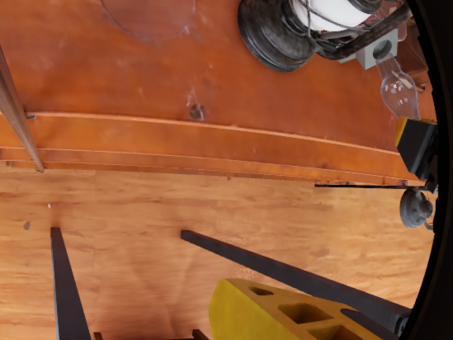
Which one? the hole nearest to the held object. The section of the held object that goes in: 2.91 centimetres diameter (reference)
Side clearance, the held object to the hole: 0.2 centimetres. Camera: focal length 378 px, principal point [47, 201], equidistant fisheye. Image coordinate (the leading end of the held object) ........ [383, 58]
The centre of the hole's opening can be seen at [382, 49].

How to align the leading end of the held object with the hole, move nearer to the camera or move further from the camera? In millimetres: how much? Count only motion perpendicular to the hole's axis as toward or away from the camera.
Hard to tell from this view: probably between 10.0 mm nearer and 0.0 mm. I'd look again from closer, or from another side.
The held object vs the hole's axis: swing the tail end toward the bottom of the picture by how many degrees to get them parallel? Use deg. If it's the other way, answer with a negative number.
-13
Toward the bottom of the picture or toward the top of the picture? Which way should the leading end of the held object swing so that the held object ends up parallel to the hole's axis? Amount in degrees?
Down, 13°
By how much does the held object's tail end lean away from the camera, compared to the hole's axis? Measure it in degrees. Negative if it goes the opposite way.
6
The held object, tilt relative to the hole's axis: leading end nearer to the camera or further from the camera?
Nearer
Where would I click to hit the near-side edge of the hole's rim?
[377, 44]
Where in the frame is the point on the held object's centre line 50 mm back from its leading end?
[399, 93]
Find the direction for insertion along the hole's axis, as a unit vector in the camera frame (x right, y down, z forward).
[-0.05, -0.86, 0.50]
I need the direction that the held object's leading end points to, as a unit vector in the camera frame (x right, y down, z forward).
[-0.06, -0.96, 0.28]
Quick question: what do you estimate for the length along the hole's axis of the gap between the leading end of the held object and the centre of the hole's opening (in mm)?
7.4 mm
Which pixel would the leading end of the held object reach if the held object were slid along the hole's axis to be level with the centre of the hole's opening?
[380, 54]
